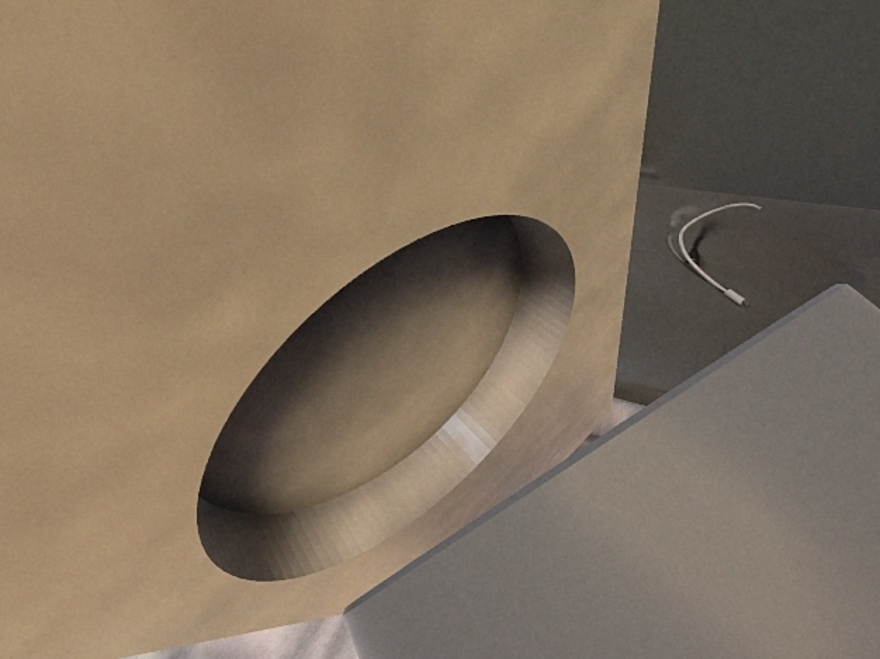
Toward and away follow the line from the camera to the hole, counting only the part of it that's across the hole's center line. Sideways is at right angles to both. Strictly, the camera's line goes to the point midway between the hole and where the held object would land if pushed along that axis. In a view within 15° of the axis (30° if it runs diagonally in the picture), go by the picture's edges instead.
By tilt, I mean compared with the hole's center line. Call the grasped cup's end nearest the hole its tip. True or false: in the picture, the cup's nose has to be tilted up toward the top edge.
False

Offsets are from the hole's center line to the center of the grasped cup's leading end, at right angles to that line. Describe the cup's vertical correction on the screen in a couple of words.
Move it down

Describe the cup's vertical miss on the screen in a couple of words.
Too far up

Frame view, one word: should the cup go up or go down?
down

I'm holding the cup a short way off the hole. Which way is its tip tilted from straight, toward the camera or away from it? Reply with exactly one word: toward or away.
toward
